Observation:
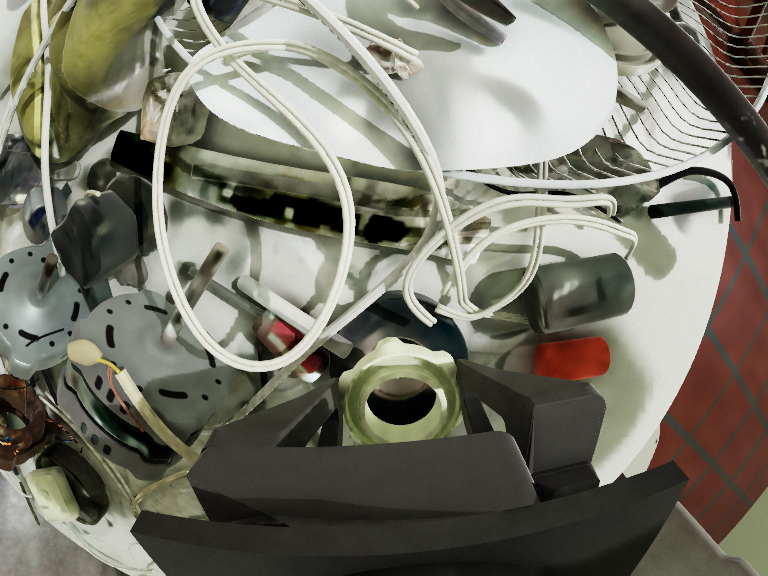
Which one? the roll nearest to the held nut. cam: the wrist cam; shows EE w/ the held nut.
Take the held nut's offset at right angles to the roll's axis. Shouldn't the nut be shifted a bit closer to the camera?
No
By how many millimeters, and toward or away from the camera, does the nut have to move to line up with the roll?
5.3 mm away from the camera.
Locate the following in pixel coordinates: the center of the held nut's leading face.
(401, 395)
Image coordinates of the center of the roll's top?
(399, 367)
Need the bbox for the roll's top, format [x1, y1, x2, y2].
[329, 299, 469, 427]
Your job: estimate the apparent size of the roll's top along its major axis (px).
141 px
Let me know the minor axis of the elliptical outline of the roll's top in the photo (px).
128 px
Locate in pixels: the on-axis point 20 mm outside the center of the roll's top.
(401, 383)
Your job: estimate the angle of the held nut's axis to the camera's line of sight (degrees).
27.8°
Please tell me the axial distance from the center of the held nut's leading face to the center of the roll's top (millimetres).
42.8 mm
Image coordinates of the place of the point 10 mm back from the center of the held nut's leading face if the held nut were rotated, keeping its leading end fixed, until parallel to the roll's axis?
(402, 406)
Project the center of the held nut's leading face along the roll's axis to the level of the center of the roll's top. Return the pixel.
(398, 358)
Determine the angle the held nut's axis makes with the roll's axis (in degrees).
0.4°
